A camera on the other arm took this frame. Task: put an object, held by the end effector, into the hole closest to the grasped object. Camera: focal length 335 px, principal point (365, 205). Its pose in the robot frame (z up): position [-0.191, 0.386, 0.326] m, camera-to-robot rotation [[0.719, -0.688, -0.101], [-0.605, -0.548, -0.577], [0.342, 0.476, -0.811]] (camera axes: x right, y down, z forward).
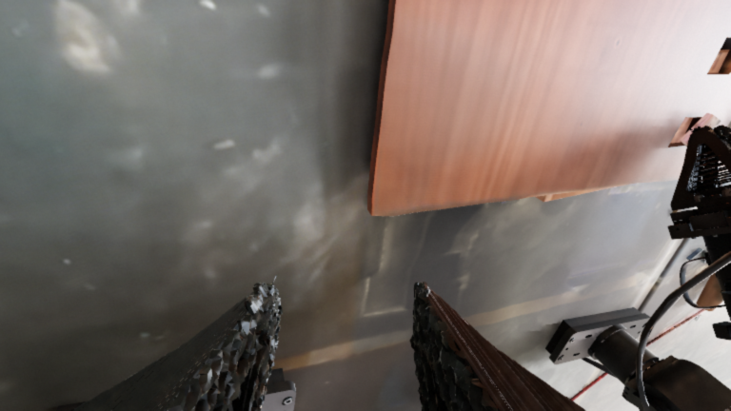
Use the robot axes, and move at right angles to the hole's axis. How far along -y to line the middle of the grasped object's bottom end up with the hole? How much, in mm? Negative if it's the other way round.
3.3

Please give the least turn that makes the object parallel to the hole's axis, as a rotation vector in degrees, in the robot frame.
[-4, 6, 0]

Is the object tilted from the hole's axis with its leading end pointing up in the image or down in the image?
up

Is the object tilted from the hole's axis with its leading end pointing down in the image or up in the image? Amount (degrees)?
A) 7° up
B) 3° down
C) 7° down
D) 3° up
A

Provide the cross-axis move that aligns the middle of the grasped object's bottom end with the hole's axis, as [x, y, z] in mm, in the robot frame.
[-3.0, -3.3, 0.0]

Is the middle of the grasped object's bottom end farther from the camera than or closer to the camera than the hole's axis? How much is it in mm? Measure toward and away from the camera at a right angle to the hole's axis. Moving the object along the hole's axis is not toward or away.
closer, 0.9 mm

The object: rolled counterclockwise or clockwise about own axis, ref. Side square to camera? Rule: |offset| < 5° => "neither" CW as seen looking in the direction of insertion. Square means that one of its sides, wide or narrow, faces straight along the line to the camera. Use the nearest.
clockwise

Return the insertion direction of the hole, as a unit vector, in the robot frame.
[0.00, 0.00, -1.00]
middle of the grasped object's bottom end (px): (696, 129)
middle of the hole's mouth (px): (686, 131)
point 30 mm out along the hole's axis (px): (721, 141)
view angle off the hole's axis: 65°
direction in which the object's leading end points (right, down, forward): [-0.31, -0.58, 0.75]

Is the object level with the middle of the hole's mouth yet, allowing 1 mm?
no
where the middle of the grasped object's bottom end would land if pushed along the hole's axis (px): (689, 127)
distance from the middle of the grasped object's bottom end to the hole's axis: 4.5 mm
